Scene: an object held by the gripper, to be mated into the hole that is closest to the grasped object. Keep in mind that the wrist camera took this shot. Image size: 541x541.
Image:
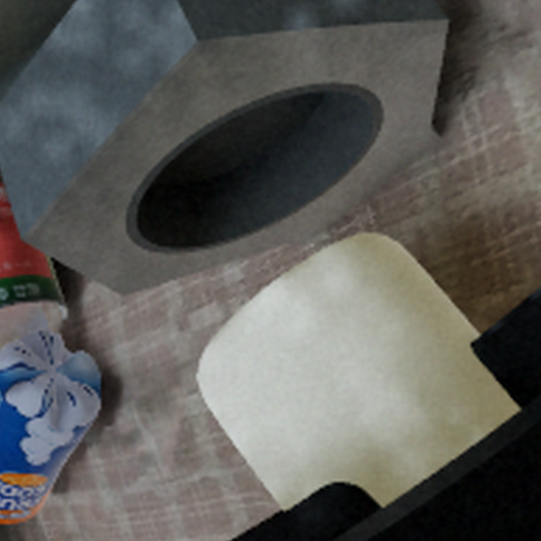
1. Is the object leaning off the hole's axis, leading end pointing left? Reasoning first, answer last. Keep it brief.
Leading end at (288, 304)
50 mm back along its center line: (396, 440)
If it were straight, that would be at (371, 456)
The difference has a component of 29.5 px right
At about 3.56 px/mm, that's 29.5 / 3.56 = 8.3 mm
Its rear end leans asin(8.3 / 50) = 10° that way, so its leading end points left
Final answer: yes

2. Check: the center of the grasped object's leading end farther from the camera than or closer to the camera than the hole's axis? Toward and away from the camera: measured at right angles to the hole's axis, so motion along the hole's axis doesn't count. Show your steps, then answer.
Leading end at (288, 304), hole at (259, 178)
Gap along the axis ≈ 37.0 mm
Pushed straight in, it lands at (235, 200)
Its miss has a component of 8.4 px farther from the camera
Scale that way ≈ 1.31 px/mm
Offset = 8.4 / 1.31 = 6.4 mm
Final answer: farther

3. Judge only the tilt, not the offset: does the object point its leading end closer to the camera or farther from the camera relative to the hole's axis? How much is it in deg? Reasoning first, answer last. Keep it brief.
If it were straight, the object would be seen about 77° from end-on
It's seen about 77° from end-on
Its rear end leans 77 - 77 = 0°
Final answer: 0°

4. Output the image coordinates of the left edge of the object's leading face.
(200, 370)

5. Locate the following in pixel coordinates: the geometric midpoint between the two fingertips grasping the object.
(413, 439)

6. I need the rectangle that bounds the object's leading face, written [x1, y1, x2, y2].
[195, 229, 376, 371]

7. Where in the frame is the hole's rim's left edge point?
(144, 238)

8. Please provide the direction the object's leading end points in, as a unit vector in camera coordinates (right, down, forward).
[-0.62, -0.75, 0.25]

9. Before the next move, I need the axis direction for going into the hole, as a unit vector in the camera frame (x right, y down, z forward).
[-0.48, -0.84, 0.27]
